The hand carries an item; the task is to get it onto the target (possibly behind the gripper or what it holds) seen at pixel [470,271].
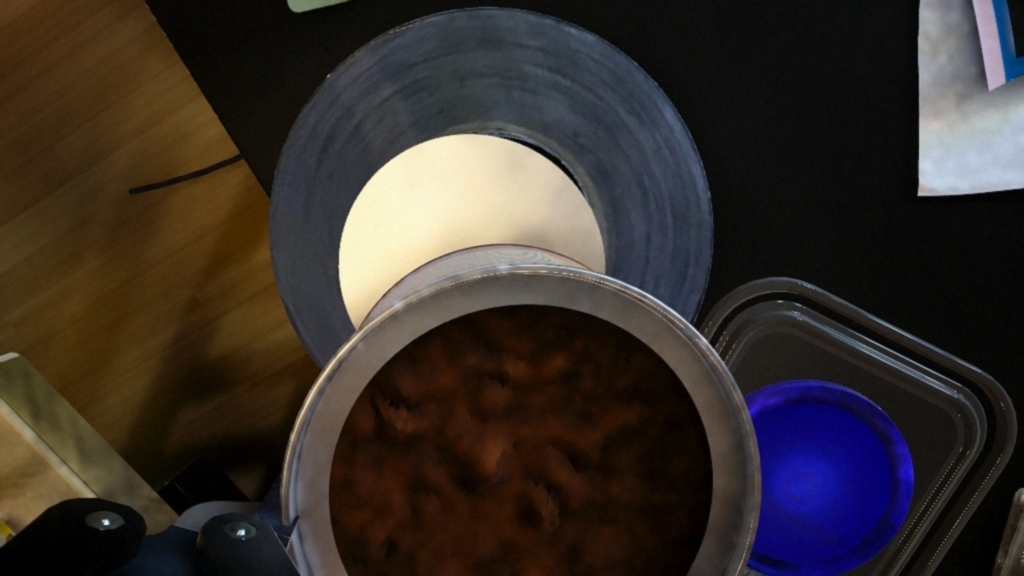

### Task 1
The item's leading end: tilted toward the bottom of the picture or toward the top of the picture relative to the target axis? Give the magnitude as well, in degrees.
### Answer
down, 3°
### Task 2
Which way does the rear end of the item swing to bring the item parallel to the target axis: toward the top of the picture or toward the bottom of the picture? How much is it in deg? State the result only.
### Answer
down, 3°
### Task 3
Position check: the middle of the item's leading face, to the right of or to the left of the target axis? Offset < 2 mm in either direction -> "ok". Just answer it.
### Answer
right
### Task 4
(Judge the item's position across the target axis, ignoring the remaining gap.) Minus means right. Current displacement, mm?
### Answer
-9.1 mm
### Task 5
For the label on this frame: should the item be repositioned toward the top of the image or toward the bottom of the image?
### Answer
Top
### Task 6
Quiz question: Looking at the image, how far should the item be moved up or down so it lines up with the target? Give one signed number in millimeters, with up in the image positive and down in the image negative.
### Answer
+34.2 mm
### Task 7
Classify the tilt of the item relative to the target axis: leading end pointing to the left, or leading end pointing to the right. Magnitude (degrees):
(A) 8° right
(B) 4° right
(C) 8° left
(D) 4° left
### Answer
C
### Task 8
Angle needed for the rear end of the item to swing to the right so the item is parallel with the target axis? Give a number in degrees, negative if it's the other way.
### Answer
-8
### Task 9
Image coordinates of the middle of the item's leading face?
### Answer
(502, 403)
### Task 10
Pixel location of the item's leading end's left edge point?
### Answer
(339, 407)
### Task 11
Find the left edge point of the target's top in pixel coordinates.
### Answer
(337, 270)
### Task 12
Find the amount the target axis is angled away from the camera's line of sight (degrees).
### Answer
11°
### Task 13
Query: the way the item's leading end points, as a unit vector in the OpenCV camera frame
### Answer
[-0.09, -0.13, 0.99]
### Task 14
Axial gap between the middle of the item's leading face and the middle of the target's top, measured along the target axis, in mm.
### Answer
Can't tell exactly from nearly end-on: probably 0 to 12 mm. A look from the side would help.
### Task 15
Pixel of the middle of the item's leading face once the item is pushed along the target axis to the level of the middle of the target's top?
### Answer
(504, 394)
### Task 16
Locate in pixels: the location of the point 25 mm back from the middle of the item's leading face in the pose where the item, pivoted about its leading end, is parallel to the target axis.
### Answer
(494, 440)
